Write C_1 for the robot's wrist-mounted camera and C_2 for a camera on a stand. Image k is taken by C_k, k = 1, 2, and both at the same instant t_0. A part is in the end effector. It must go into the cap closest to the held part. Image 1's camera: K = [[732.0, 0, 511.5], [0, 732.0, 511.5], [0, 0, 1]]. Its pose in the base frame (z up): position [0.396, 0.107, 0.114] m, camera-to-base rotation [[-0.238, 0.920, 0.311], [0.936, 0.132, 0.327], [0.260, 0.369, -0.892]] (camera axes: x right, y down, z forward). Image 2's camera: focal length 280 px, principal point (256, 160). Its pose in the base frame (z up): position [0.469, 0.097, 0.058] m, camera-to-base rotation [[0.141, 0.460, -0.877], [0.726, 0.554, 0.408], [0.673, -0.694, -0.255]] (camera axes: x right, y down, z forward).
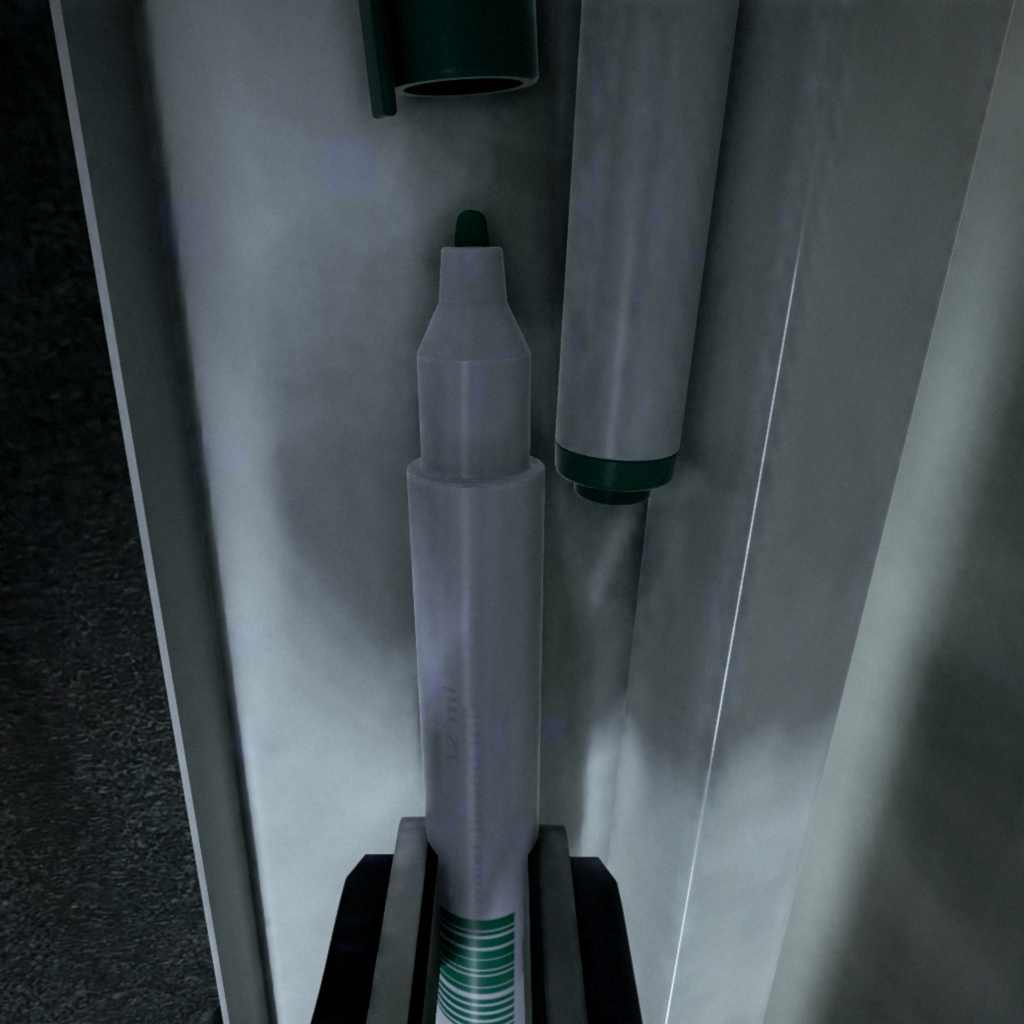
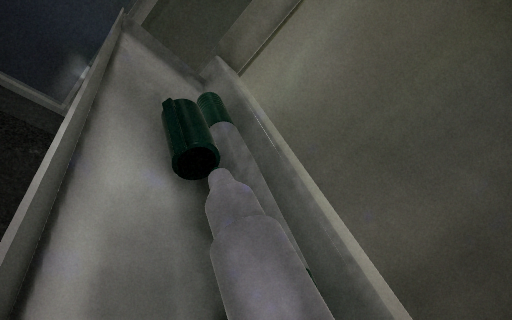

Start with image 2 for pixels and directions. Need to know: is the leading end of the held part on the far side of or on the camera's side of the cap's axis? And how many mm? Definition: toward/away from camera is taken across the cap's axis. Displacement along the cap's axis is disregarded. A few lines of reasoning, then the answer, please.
Image 2: leading end at (216, 169), cap at (197, 162)
Image 1: leading end at (471, 209), cap at (463, 87)
Let g be the gap along the axis, d the offset away from image 2's camera, and s the offset to the right in image 2
s ≈ 5.0 mm
In image 2 it looks 3.9 mm out along the axis: 0.65 g + 0.76 d - 0.03 s = 3.9
In image 1 it looks 12.1 mm out along the axis: 0.99 g + 0.08 d - 0.07 s = 12.1
Solving: g = 13.0 mm, d = -5.8 mm
Answer: 5.8 mm to the camera's side
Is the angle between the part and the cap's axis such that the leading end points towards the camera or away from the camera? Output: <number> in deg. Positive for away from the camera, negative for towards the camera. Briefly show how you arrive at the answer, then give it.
If it were straight, the part would be seen about 43° from end-on
It's seen about 37° from end-on
Its back end leans 43 - 37 = 6° towards the camera, so its leading end points away from the camera
Answer: 6
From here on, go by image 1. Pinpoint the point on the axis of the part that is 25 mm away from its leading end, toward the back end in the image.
(475, 426)
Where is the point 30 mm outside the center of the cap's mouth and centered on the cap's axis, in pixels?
(483, 346)
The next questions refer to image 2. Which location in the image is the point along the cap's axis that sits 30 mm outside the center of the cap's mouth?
(219, 228)
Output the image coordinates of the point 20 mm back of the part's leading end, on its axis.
(234, 213)
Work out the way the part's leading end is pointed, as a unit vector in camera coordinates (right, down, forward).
[-0.35, -0.53, 0.77]
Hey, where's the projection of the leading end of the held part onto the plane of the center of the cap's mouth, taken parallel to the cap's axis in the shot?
(206, 145)
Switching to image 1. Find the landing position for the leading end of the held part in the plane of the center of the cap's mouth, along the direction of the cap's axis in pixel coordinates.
(460, 78)
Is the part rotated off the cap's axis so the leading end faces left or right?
right
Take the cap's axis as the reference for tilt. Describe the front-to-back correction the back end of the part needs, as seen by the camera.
Leaning away from the camera
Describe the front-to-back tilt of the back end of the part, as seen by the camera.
Leaning toward the camera
